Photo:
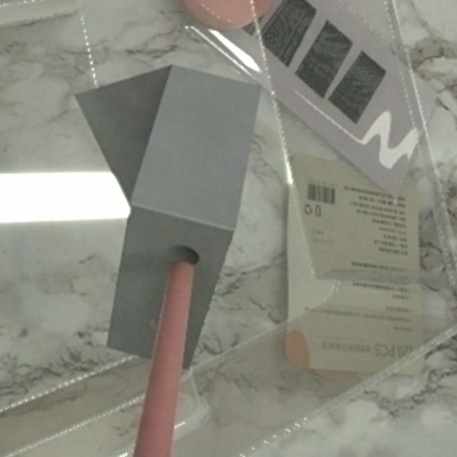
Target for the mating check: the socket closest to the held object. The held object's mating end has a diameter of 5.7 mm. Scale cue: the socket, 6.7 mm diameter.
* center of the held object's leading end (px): [182, 265]
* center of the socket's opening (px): [183, 255]
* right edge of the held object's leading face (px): [194, 267]
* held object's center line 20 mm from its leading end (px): [167, 358]
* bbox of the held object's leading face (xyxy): [171, 258, 194, 272]
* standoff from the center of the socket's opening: 1 mm
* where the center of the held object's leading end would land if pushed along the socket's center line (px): [183, 259]
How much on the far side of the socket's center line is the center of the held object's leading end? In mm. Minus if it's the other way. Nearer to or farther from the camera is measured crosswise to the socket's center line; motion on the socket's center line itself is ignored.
2
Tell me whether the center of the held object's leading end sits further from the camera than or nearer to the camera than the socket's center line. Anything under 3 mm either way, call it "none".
none
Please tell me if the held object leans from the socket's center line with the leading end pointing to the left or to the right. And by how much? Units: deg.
3° left
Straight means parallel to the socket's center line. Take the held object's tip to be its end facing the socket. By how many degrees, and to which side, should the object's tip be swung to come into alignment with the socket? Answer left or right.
3 degrees, right
